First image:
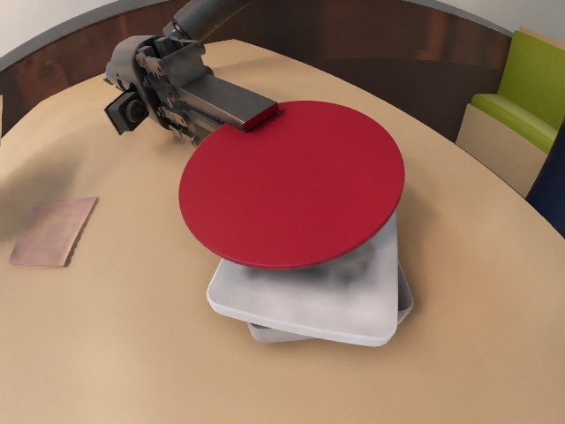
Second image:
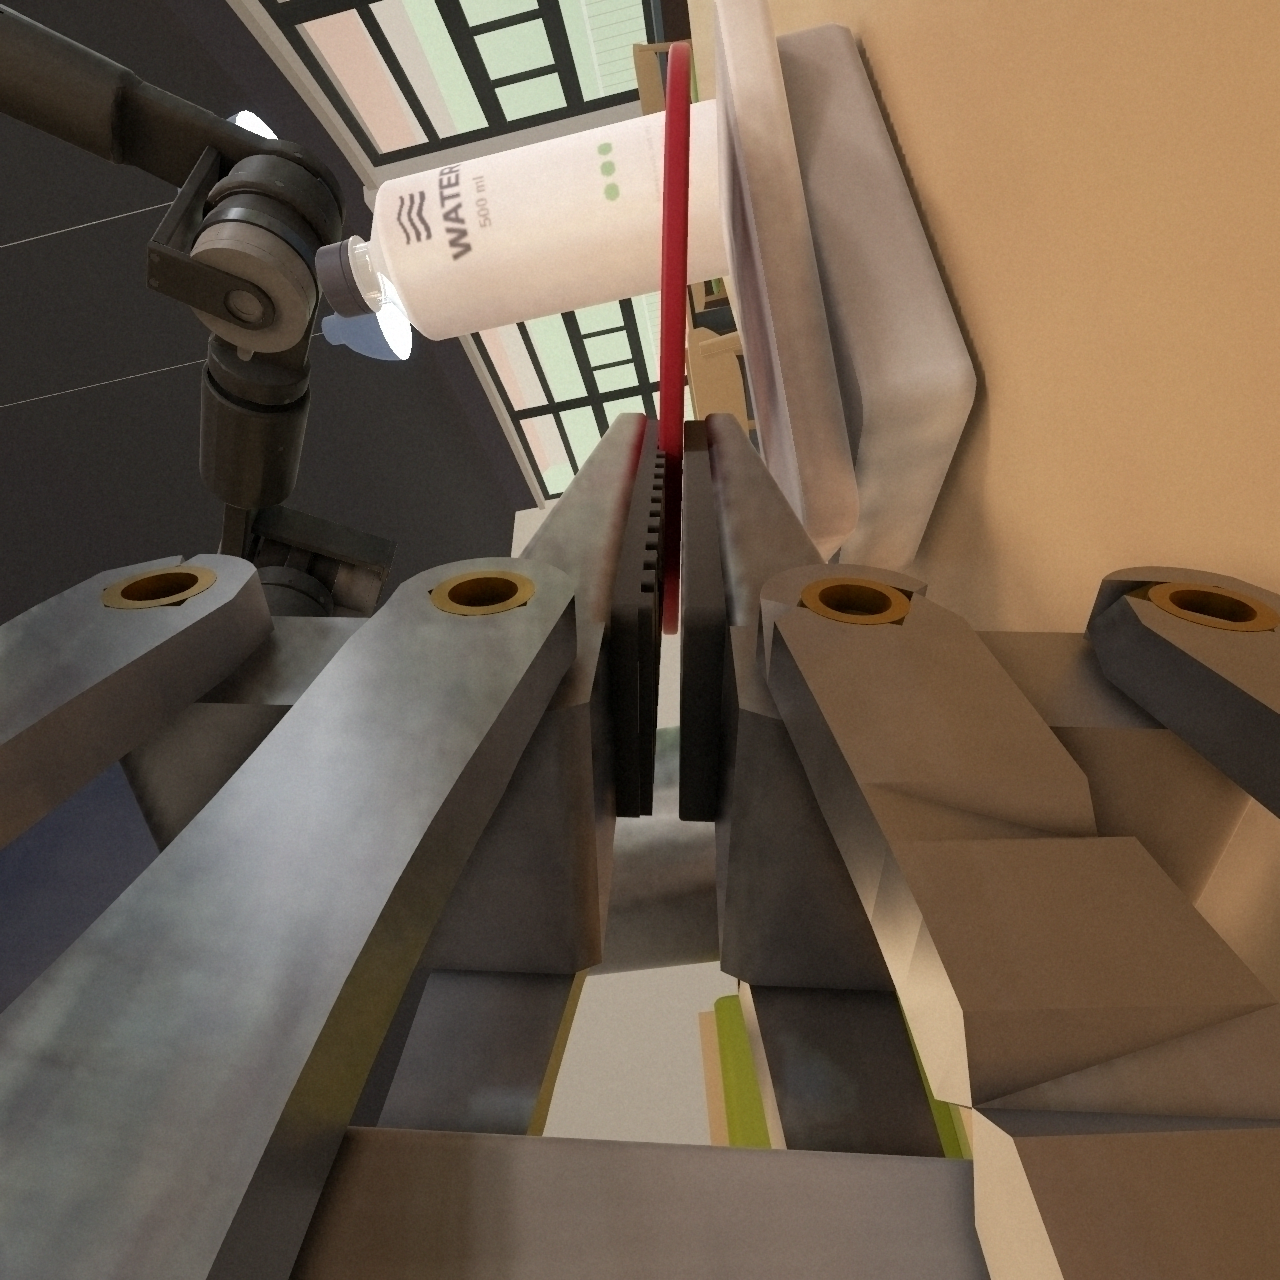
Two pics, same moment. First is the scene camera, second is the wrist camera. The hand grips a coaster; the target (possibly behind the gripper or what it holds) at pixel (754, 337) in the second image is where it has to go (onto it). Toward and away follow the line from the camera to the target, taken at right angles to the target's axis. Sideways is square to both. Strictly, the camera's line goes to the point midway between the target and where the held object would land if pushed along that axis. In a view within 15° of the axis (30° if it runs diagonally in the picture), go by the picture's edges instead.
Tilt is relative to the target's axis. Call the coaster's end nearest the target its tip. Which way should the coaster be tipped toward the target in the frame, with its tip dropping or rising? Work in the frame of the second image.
rising
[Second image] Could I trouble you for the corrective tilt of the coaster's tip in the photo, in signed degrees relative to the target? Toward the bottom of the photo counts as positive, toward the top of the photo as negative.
-11°
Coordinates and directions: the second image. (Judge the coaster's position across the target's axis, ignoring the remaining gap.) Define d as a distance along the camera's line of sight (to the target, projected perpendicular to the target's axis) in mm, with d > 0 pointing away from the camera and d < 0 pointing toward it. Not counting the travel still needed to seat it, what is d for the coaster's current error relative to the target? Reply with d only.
-19.7
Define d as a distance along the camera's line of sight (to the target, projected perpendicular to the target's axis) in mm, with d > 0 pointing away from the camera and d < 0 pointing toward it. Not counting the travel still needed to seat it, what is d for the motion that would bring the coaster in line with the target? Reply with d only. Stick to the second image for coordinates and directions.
19.7
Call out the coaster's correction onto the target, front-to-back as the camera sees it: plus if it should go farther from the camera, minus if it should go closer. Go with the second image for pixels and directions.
+19.7 mm
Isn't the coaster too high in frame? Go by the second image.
No
